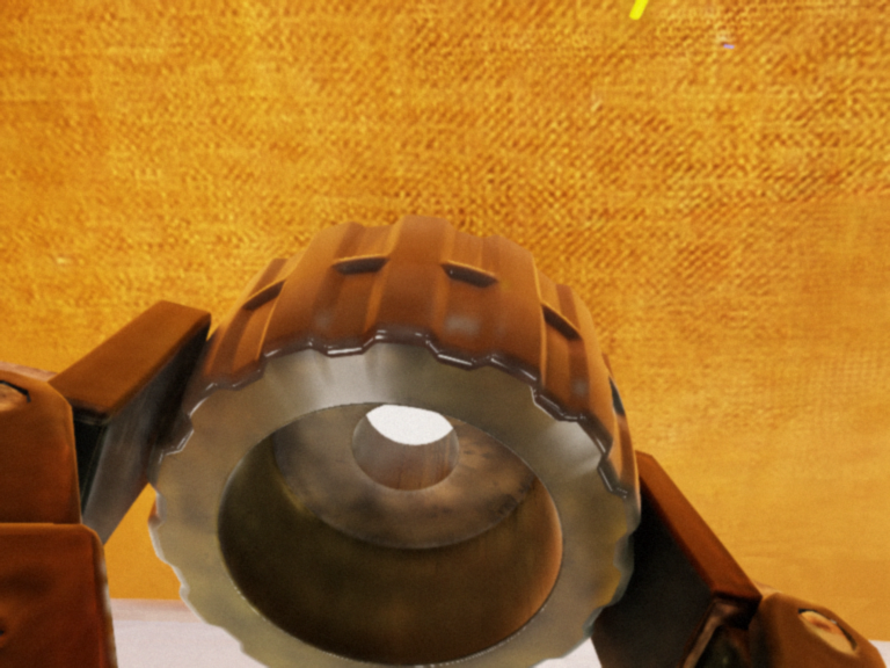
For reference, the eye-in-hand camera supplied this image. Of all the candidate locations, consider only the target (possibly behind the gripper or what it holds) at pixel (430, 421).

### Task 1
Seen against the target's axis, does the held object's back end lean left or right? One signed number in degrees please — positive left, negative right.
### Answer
1
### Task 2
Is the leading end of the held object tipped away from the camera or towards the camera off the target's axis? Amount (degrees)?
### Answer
5 degrees towards
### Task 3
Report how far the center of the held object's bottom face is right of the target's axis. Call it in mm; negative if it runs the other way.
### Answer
-3.1
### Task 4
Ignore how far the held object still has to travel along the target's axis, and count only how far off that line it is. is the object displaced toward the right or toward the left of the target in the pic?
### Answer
toward the left
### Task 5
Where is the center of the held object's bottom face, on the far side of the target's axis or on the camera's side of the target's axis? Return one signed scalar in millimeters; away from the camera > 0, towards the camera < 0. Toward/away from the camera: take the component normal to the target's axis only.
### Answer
-6.2
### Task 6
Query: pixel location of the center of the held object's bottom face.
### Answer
[412, 401]
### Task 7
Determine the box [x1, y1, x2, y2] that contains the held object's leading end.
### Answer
[218, 212, 611, 546]
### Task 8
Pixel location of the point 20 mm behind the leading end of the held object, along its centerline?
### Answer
[399, 485]
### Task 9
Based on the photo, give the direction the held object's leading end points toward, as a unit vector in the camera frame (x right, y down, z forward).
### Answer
[0.05, -0.46, 0.88]
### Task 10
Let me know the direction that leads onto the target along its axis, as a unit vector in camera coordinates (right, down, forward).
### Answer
[0.02, -0.39, 0.92]
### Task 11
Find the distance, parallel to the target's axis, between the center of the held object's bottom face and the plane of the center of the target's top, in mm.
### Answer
4.9 mm
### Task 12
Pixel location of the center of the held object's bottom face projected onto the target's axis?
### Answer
[428, 437]
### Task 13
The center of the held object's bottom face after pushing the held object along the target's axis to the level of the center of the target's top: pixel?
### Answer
[414, 386]
